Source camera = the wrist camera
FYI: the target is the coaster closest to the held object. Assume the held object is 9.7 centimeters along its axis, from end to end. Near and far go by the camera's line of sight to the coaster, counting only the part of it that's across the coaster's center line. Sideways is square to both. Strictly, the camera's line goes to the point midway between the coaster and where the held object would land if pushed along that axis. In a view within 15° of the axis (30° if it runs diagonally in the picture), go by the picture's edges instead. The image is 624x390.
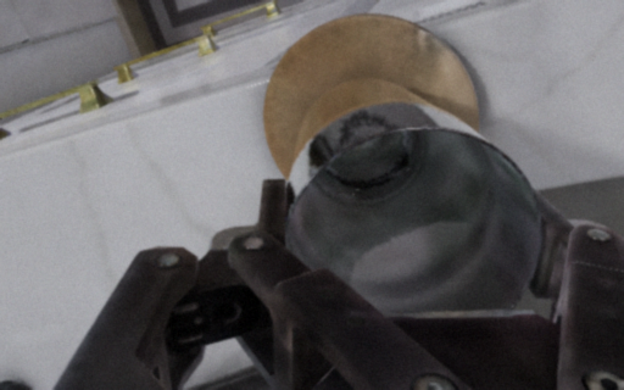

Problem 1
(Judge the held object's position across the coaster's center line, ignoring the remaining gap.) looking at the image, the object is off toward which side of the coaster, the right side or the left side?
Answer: the right side
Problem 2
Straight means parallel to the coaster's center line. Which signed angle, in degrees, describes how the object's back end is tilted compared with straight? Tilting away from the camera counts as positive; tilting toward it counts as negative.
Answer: -12°
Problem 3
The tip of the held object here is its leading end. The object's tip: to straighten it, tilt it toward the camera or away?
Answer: Toward, by 12°.
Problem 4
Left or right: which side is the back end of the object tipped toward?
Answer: Right
